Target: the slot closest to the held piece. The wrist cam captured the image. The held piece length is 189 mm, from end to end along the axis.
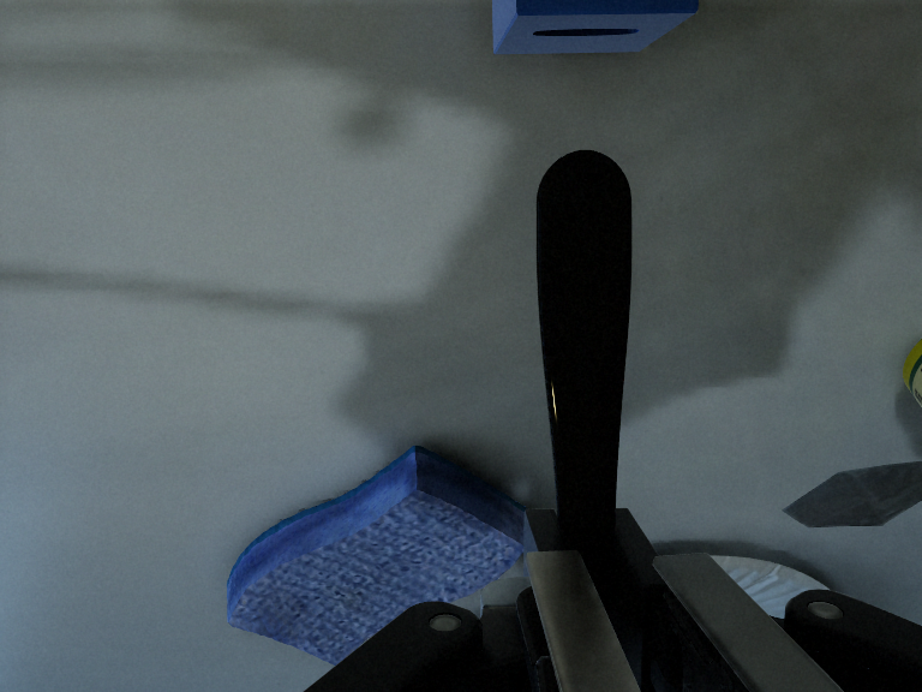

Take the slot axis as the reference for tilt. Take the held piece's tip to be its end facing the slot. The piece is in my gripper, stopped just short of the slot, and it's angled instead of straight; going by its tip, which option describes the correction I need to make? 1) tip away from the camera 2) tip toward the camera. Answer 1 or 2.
2
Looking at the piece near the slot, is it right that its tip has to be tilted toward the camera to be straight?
Yes
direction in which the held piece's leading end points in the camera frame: [-0.01, -0.99, -0.14]
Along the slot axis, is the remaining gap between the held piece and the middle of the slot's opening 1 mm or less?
no
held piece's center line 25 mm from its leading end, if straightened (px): [584, 275]
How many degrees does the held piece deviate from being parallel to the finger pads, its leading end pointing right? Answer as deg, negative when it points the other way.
0
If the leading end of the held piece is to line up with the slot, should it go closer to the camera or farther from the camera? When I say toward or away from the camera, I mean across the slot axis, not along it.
farther
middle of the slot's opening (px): [586, 32]
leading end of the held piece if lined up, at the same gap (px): [586, 153]
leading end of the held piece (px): [584, 150]
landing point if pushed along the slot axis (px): [584, 21]
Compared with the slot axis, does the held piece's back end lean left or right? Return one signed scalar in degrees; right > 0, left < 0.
-1
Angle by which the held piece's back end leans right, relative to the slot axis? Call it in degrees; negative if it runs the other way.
-1
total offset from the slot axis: 8.8 mm
